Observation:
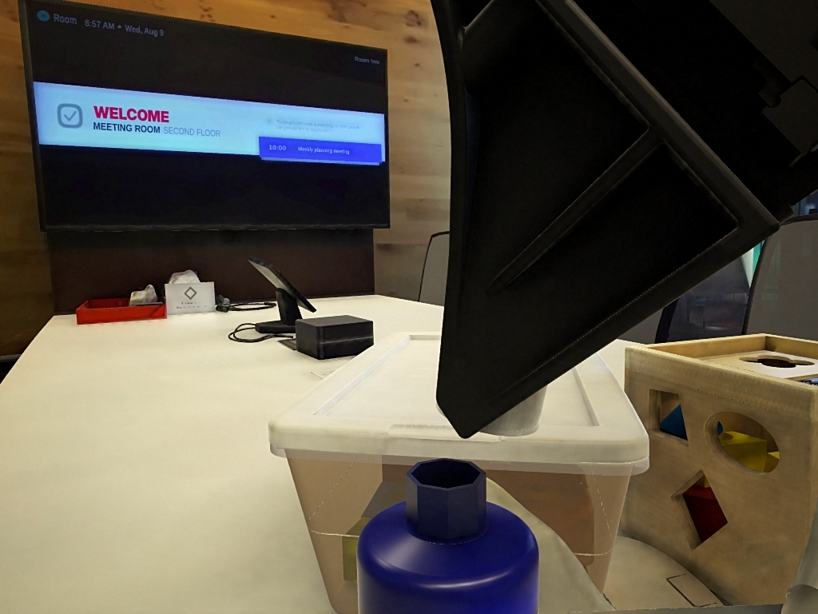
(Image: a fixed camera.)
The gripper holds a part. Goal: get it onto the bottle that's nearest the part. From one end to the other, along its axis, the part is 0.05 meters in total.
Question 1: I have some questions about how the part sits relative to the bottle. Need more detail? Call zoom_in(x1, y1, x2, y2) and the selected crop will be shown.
zoom_in(380, 310, 640, 570)
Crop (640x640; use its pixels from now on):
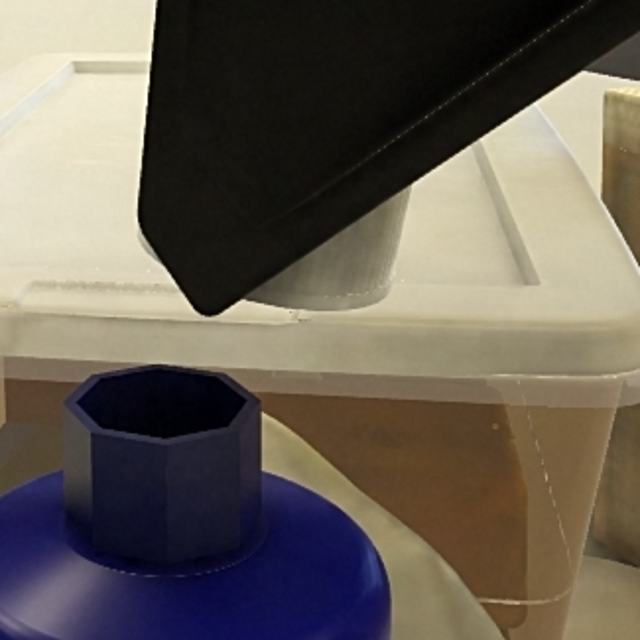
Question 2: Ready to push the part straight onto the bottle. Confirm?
No. Swing the part's top 10.7° left and 3.3° to the far side, pivoting on its leading end. Move the part 1.13 cm left and 0.24 cm to the far side. Then guide it straight on.
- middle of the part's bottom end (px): [263, 255]
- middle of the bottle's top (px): [161, 401]
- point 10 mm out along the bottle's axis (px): [160, 315]
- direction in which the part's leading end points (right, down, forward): [-0.16, 0.97, 0.18]
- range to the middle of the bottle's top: 16.2 cm
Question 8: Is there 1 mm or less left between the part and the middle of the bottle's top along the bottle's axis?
no
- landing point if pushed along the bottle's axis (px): [263, 412]
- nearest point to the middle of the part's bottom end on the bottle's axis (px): [159, 248]
